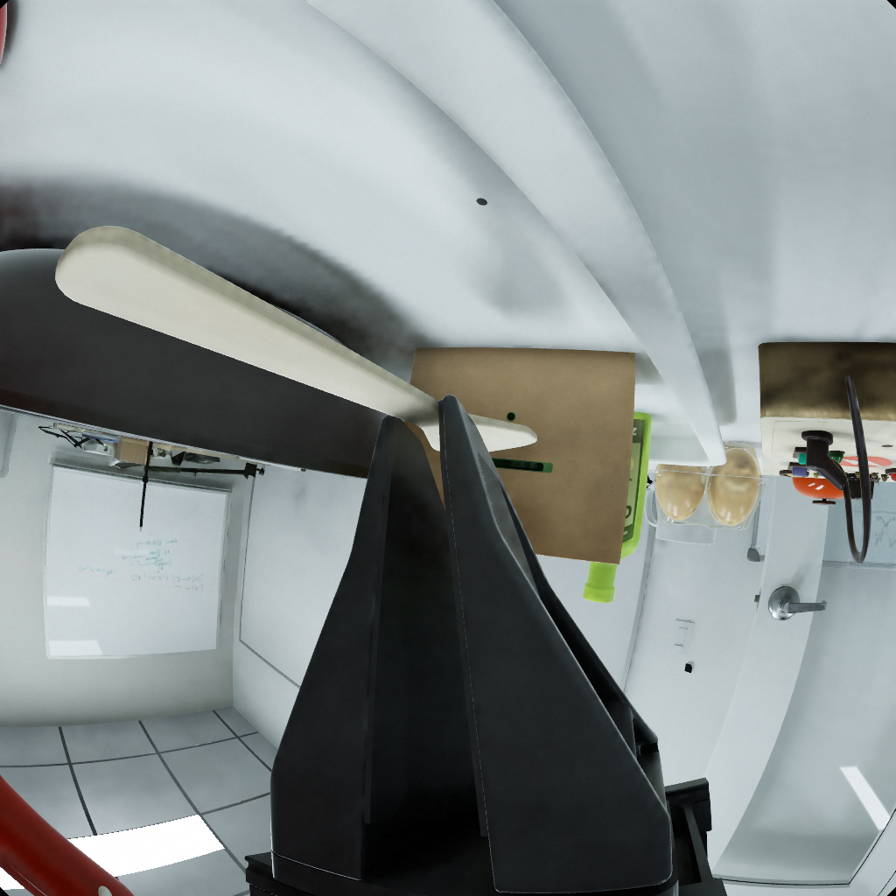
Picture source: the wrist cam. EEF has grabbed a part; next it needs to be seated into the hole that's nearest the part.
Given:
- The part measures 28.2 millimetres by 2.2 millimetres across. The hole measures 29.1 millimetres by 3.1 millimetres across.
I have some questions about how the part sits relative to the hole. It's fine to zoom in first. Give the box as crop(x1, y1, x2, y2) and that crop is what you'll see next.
crop(270, 320, 580, 630)
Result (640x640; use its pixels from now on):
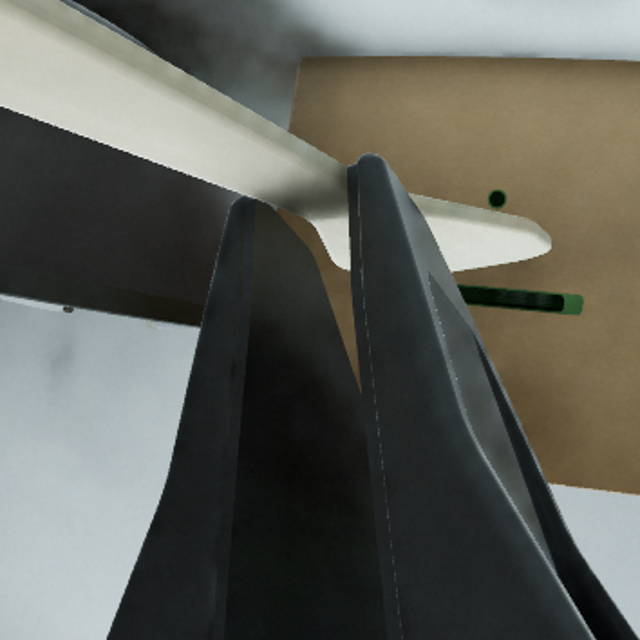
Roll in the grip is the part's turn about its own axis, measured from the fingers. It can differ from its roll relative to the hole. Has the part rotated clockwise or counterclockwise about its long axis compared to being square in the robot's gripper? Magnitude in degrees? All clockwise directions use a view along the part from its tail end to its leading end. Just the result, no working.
clockwise, 7°
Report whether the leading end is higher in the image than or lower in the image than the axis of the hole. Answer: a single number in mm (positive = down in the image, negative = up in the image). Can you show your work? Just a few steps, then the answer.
Leading end at [471, 262], hole at [486, 296]
Gap along the axis ≈ 25.7 mm
Pushed straight in, it lands at [504, 281]
Its miss has a component of 14.7 px up in the image
Scale that way ≈ 5.37 px/mm
Offset = 14.7 / 5.37 = 2.7 mm
So: -2.7
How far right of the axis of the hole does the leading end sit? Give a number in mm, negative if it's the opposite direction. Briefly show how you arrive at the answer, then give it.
Leading end at [471, 262], hole at [486, 296]
Gap along the axis ≈ 25.7 mm
Pushed straight in, it lands at [504, 281]
Its miss has a component of 17.9 px right
Scale that way ≈ 5.27 px/mm
Offset = 17.9 / 5.27 = 3.4 mm
So: 3.4
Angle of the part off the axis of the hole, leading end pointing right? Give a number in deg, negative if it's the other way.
0
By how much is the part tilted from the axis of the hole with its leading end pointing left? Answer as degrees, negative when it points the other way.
0
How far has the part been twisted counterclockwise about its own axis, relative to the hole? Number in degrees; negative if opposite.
13
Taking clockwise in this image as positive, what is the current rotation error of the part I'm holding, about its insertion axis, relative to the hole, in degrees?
-13°
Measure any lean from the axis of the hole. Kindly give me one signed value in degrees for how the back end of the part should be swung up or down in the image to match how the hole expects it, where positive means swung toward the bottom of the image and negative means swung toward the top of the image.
-2°
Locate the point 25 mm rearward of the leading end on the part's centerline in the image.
[426, 241]
